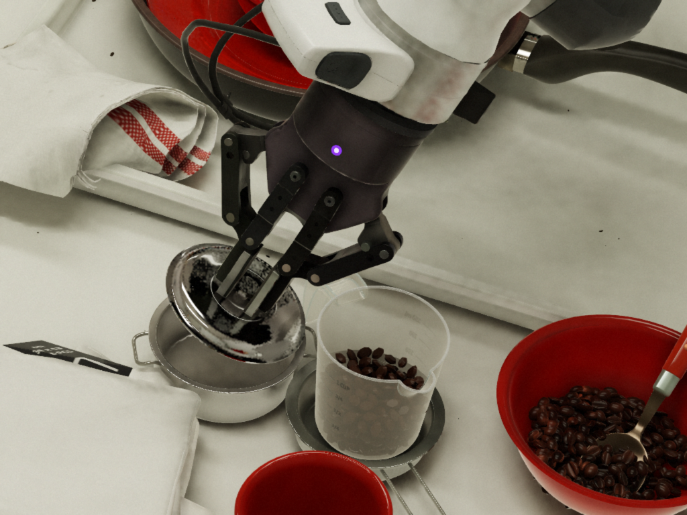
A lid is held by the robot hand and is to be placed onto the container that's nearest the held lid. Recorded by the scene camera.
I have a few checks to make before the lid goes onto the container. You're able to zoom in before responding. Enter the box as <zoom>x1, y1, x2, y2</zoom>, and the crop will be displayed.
<zoom>70, 220, 360, 510</zoom>
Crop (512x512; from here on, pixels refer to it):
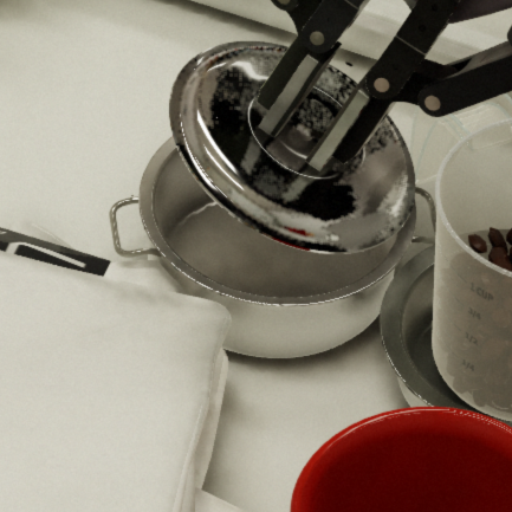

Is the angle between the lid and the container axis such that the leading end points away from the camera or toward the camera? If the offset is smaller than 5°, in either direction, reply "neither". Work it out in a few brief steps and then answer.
Leading end at [292, 147]
10 mm back along its center line: [304, 129]
If it were straight, that would be at [295, 127]
The difference has a component of 0.1 px toward the camera
At about 1.95 px/mm, that's 0.1 / 1.95 = 0.1 mm
Its rear end leans asin(0.1 / 10) = 1° that way, so its leading end points away from the camera
So: neither

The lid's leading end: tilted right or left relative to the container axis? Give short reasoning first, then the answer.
Leading end at [292, 147]
10 mm back along its center line: [304, 129]
If it were straight, that would be at [295, 127]
The difference has a component of 9.5 px right
At about 2.8 px/mm, that's 9.5 / 2.8 = 3.4 mm
Its rear end leans asin(3.4 / 10) = 20° that way, so its leading end points left
So: left

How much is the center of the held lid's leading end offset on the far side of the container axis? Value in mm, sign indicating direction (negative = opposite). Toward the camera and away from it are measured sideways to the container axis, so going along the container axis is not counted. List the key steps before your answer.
Leading end at [292, 147], container at [278, 204]
Gap along the axis ≈ 20.8 mm
Pushed straight on, it lands at [287, 188]
Its miss has a component of 17.1 px away from the camera
Scale that way ≈ 1.96 px/mm
Offset = 17.1 / 1.96 = 8.7 mm
So: 8.7
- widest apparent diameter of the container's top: 279 px
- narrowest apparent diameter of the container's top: 197 px
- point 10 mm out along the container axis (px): [280, 184]
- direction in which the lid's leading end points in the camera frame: [-0.45, 0.64, 0.63]
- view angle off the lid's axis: 49°
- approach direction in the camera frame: [-0.12, 0.72, 0.68]
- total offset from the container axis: 9.1 mm
